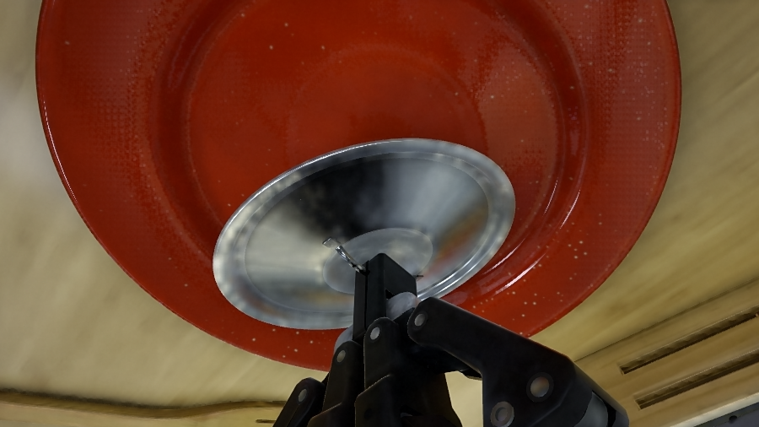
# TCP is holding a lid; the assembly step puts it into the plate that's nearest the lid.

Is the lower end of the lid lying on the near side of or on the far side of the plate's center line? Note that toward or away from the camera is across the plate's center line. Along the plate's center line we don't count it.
Far side

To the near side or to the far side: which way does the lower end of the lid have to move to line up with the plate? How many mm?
Near side, 13.0 mm

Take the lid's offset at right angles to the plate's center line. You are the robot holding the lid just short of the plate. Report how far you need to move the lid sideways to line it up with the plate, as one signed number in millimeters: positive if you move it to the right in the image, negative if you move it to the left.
+1.9 mm

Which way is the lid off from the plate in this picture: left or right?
left

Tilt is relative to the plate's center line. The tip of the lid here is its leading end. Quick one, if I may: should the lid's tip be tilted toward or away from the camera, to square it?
Away

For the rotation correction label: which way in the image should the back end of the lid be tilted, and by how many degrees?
Left, 16°

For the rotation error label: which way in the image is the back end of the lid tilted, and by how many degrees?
Right, 16°

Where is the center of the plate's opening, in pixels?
x=380, y=192

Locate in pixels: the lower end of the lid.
x=373, y=245

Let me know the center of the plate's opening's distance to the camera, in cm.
20.6 cm

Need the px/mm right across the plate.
2.3

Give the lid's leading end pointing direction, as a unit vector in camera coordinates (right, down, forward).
[-0.31, -0.79, 0.53]

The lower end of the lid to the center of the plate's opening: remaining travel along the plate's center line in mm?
20.8 mm

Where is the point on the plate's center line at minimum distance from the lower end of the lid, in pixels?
x=379, y=219

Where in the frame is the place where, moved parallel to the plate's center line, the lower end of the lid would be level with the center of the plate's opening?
x=374, y=216
